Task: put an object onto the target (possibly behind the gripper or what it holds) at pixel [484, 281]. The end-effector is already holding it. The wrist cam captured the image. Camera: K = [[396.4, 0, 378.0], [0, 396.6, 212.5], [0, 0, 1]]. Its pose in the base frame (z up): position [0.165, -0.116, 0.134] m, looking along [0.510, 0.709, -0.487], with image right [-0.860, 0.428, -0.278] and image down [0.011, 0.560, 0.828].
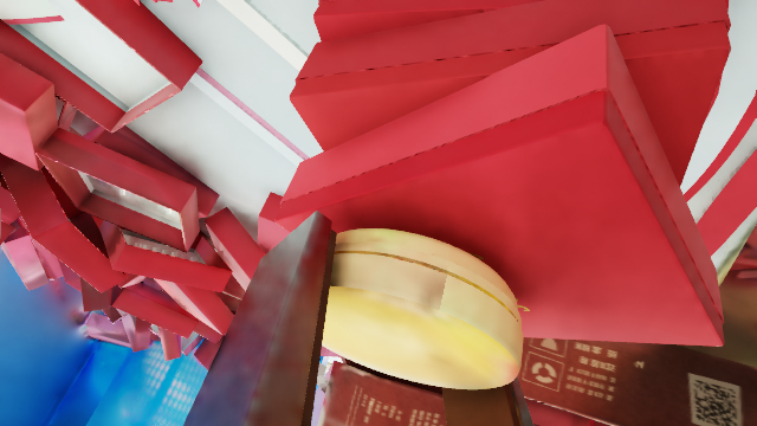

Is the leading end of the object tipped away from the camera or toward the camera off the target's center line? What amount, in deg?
5 degrees away
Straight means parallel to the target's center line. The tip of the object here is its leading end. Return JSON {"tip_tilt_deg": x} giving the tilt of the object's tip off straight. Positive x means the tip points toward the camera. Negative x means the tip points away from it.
{"tip_tilt_deg": -5}
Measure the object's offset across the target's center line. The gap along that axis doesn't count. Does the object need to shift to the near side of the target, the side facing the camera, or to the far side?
far
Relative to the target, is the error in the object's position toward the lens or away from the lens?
Toward the lens
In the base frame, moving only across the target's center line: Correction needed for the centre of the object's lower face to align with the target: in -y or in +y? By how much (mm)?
8.6 mm +y
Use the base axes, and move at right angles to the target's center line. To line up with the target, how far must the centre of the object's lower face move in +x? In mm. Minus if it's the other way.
-17.3
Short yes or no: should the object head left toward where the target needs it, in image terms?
No
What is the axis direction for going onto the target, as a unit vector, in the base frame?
[0.00, 0.00, -1.00]
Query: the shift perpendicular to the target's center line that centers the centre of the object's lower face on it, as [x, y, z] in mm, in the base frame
[-17.3, 8.6, 0.0]
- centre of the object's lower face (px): [410, 287]
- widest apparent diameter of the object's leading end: 210 px
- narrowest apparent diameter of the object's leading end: 92 px
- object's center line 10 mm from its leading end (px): [400, 321]
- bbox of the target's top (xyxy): [270, 120, 727, 349]
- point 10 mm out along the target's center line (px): [478, 315]
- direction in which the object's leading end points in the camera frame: [0.28, -0.78, 0.56]
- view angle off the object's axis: 65 degrees
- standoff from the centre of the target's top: 7.3 mm
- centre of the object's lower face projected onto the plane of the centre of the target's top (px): [416, 263]
